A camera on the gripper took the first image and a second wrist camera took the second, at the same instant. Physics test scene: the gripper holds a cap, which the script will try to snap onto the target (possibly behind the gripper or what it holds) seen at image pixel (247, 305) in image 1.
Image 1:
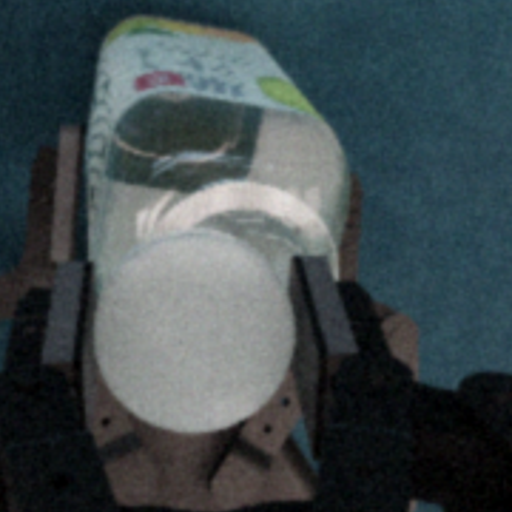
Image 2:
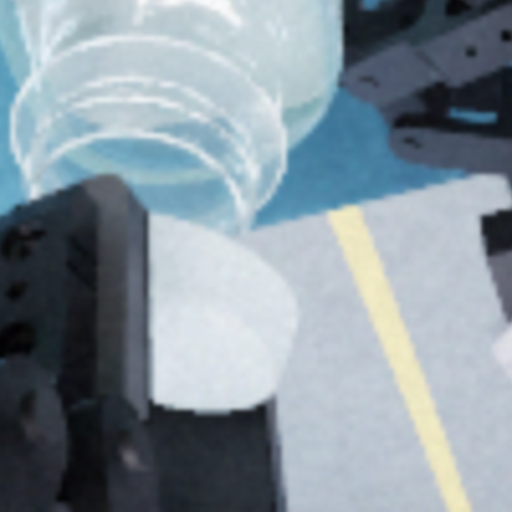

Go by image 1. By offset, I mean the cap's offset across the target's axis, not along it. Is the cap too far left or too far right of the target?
left
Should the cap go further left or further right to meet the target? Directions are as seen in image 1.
right
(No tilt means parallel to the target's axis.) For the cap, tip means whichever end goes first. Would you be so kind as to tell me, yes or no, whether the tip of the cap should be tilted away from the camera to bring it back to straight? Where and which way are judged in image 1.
No
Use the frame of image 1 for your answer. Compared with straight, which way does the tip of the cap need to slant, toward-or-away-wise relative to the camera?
Toward the camera
